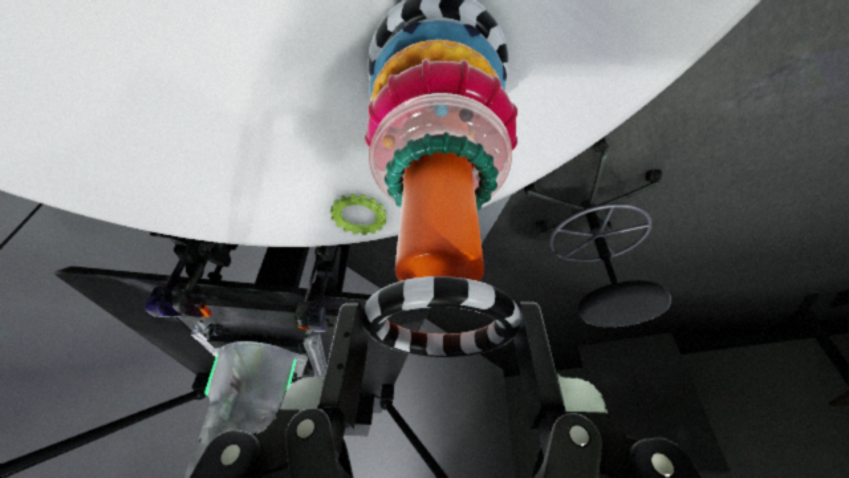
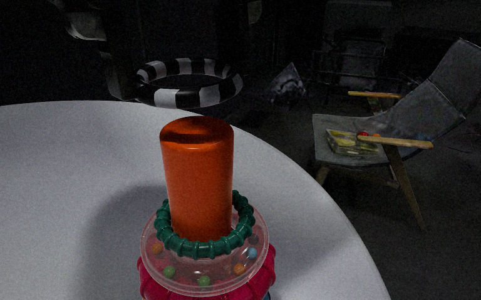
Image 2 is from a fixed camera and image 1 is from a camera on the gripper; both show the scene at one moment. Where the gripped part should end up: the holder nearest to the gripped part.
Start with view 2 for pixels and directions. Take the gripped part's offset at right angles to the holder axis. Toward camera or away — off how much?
8.2 mm away from the camera.
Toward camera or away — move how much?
8.2 mm toward the camera.
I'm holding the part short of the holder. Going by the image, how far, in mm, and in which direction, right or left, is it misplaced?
4.1 mm, left
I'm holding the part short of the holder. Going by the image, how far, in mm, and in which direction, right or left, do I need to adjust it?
4.1 mm, right
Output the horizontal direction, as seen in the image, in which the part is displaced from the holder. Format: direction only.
left
